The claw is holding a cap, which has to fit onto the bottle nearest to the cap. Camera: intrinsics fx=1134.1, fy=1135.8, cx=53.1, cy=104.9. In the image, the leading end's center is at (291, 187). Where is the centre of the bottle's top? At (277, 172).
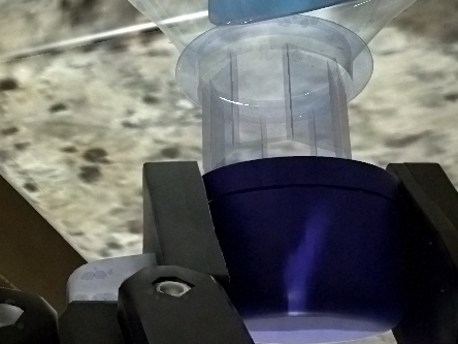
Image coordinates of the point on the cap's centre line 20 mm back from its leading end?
(299, 326)
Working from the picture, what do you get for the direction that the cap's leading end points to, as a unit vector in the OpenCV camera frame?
[0.03, -0.93, 0.36]
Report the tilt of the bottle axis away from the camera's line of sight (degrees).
62.0°
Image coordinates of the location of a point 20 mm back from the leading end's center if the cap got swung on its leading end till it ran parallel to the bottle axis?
(299, 319)
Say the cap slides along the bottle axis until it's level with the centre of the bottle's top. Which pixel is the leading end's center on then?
(288, 126)
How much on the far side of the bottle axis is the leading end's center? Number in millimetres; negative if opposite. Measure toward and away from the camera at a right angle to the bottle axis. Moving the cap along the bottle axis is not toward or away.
-14
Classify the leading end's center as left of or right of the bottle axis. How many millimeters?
right, 2 mm
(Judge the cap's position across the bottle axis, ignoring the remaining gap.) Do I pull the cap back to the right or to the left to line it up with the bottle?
left
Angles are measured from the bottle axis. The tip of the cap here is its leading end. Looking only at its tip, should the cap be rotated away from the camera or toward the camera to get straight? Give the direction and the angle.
Away from the camera, 10.3°
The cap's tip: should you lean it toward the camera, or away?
away
